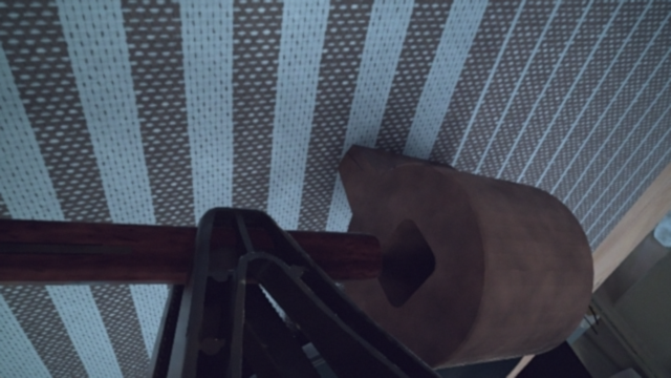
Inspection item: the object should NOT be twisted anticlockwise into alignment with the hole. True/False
False

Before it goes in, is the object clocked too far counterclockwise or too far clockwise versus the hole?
clockwise

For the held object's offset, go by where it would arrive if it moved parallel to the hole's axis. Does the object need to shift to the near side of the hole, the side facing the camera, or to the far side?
near

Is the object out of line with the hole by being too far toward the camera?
No

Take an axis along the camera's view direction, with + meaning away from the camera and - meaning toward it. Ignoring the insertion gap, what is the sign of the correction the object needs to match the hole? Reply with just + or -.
-

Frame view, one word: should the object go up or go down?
down

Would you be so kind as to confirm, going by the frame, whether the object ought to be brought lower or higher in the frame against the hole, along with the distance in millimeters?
Lower, 0.8 mm
